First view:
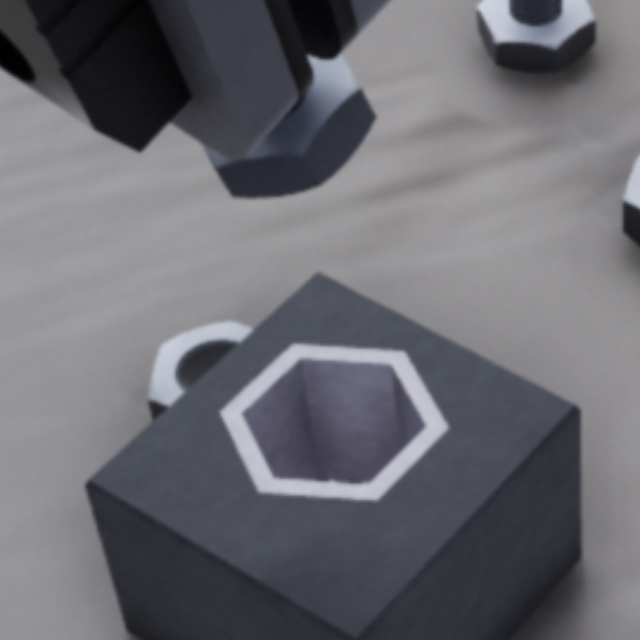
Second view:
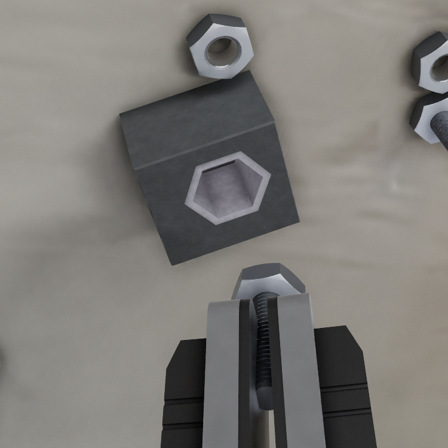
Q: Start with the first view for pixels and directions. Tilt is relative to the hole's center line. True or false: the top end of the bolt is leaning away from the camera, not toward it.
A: False
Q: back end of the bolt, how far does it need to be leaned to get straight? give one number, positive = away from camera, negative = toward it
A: +2.6°
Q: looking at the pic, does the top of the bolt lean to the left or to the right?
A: left
